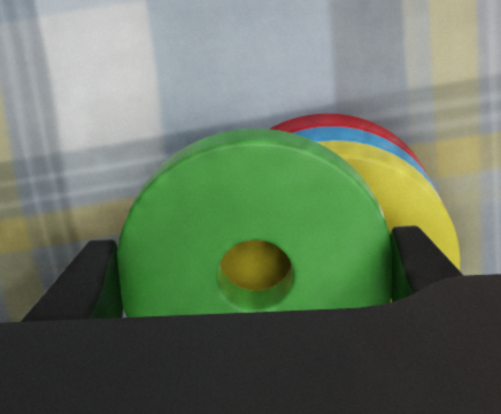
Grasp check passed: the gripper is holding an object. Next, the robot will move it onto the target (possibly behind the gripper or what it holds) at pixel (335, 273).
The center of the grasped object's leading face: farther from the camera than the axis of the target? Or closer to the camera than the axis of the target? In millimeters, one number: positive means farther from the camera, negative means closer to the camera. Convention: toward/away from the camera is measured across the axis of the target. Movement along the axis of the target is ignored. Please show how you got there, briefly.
Leading end at (255, 256), target at (335, 273)
Gap along the axis ≈ 6.6 mm
Pushed straight on, it lands at (255, 239)
Its miss has a component of 41.3 px closer to the camera
Scale that way ≈ 5.18 px/mm
Offset = 41.3 / 5.18 = 8.0 mm
=> -8.0
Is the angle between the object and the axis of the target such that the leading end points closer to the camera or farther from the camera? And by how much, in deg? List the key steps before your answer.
Leading end at (255, 256)
10 mm back along its center line: (255, 282)
If it were straight, that would be at (255, 285)
The difference has a component of 3.0 px closer to the camera
At about 5.74 px/mm, that's 3.0 / 5.74 = 0.5 mm
Its back end leans asin(0.5 / 10) = 3° that way, so its leading end points farther from the camera
=> Farther, 3 deg
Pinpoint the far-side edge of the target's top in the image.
(343, 380)
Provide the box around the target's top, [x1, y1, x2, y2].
[209, 154, 461, 379]
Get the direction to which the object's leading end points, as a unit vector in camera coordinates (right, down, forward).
[0.00, -0.34, 0.94]
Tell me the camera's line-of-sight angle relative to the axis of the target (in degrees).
28 deg
